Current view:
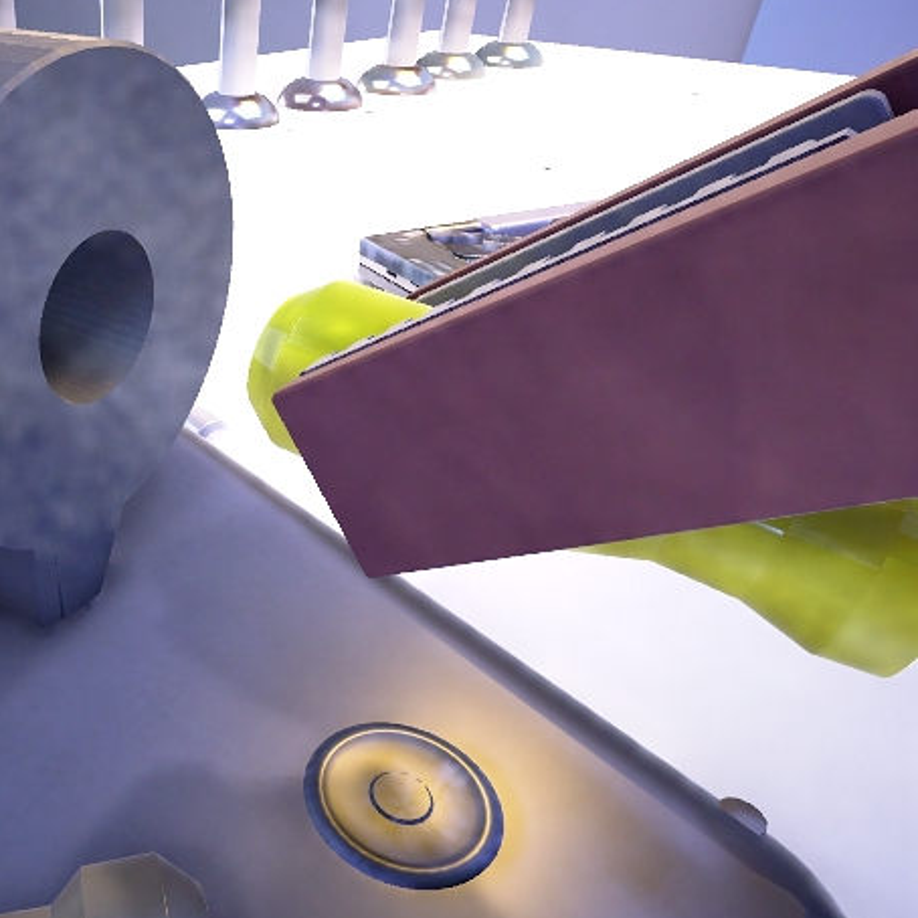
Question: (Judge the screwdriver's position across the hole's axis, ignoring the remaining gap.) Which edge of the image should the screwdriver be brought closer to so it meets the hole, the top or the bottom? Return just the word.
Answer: bottom

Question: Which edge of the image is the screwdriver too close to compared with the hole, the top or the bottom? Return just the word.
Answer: top

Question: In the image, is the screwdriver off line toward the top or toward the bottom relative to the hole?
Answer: Toward the top

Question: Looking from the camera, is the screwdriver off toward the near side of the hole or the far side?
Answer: Far side

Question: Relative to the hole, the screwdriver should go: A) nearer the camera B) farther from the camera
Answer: A

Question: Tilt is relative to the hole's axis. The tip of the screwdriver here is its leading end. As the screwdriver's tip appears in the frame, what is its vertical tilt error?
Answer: Tip tilted up
